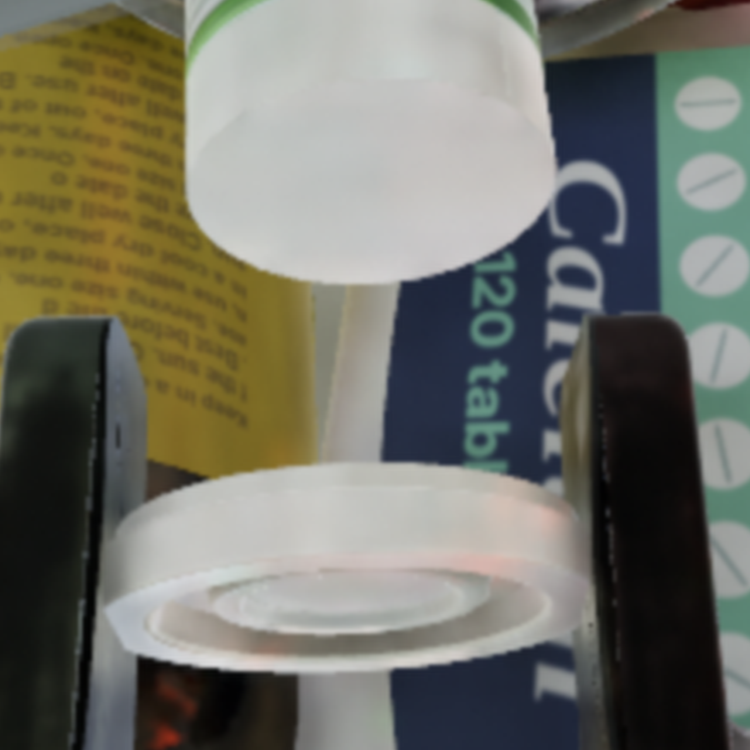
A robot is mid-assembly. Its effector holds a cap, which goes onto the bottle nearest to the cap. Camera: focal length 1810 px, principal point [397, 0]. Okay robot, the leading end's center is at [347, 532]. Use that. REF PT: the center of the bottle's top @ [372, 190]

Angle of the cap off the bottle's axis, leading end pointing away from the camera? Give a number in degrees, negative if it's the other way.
-8
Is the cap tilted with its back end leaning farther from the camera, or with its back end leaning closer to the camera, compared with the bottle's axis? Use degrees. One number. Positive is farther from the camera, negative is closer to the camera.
8
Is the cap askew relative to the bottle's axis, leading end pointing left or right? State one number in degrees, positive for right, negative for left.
1
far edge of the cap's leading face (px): [353, 589]
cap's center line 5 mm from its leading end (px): [349, 607]
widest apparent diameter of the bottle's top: 372 px
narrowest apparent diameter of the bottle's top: 206 px
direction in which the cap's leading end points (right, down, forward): [-0.04, -0.85, 0.52]
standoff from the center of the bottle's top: 28.1 mm
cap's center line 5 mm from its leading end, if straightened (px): [351, 603]
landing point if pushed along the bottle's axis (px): [331, 188]
